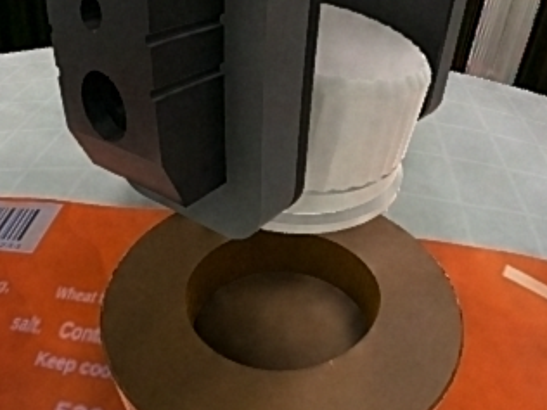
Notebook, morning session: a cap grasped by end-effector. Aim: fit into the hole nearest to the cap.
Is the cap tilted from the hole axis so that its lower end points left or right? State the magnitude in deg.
Left, 6.8 degrees

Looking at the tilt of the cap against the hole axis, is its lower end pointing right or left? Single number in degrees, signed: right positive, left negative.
-6.8

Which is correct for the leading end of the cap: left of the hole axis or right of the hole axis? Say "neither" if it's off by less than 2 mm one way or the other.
neither

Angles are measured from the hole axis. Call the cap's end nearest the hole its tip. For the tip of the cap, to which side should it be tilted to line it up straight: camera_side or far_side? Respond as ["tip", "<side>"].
["tip", "camera_side"]
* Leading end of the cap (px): [291, 158]
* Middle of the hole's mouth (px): [284, 291]
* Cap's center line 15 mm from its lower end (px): [315, 59]
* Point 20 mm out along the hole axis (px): [291, 196]

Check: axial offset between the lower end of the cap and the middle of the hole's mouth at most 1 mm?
No
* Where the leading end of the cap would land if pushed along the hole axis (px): [280, 290]
